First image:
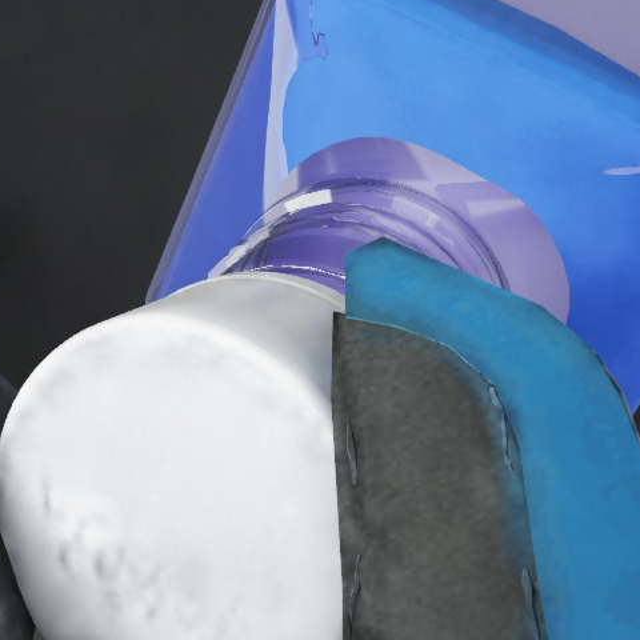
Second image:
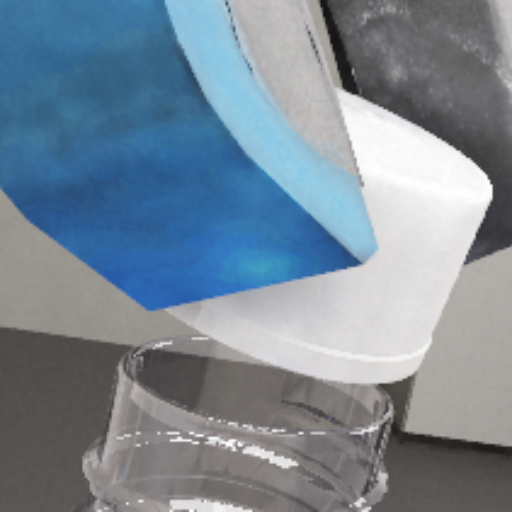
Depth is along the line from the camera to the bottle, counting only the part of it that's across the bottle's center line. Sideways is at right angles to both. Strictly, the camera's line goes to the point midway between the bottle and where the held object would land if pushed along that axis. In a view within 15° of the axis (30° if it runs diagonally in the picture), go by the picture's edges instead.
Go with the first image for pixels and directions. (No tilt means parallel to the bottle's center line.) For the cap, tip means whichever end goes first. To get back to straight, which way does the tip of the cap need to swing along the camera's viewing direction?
Toward the camera

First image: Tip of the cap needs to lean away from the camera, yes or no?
No

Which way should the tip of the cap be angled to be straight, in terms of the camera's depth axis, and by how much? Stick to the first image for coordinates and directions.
Toward the camera, 8°

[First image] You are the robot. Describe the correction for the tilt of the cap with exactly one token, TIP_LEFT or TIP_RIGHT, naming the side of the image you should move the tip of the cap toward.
TIP_LEFT

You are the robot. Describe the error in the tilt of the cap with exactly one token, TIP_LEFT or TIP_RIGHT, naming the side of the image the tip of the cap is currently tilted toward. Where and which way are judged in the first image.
TIP_RIGHT

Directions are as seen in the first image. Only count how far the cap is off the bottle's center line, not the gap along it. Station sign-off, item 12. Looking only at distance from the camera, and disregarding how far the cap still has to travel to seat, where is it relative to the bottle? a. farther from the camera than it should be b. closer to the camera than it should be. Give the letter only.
a
